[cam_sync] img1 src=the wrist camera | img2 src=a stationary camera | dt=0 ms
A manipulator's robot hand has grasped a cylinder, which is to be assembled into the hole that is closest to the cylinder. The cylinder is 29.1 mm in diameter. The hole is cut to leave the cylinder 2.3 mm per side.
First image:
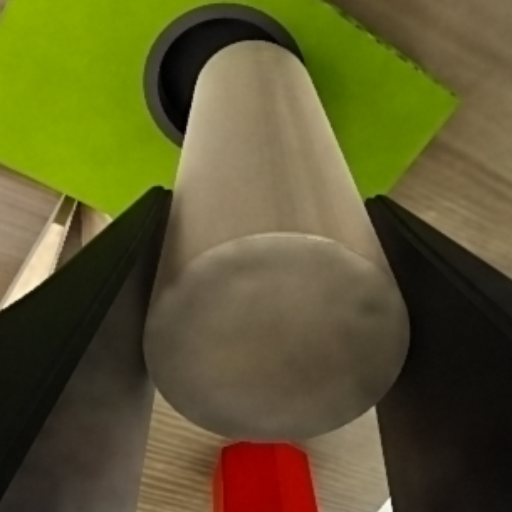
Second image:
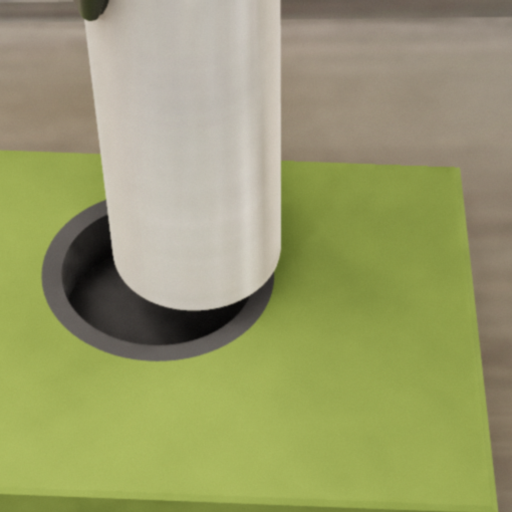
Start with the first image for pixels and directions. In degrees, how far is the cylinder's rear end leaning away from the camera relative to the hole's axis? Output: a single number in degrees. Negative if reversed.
-2
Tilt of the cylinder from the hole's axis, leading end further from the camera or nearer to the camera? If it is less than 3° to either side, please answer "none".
none
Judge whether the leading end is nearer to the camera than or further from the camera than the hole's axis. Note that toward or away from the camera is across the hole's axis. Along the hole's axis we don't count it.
further
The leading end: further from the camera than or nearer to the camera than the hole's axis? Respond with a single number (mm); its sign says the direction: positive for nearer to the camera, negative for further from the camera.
-3.2
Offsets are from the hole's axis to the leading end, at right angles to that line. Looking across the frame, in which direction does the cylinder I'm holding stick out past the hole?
To the right.
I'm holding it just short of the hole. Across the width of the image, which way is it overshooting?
To the right.
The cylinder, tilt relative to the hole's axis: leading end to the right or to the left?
right
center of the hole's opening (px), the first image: (226,86)
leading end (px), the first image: (254,99)
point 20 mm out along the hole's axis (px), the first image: (230,114)
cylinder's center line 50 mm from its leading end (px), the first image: (263,190)
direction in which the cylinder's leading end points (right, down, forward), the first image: [-0.06, -0.43, 0.90]
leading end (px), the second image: (196,247)
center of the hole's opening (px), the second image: (158,271)
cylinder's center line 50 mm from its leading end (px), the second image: (182,19)
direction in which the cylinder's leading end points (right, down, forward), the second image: [0.04, 0.66, 0.75]
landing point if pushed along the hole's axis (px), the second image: (196,264)
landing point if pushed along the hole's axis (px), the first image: (252,93)
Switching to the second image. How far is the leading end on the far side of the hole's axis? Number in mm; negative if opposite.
+1.7
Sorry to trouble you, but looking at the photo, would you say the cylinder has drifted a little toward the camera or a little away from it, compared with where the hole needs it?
away
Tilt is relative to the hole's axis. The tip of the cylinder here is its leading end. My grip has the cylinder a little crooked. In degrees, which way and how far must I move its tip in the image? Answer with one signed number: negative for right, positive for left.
3°
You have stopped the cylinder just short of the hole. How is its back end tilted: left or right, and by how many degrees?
Left, 3°
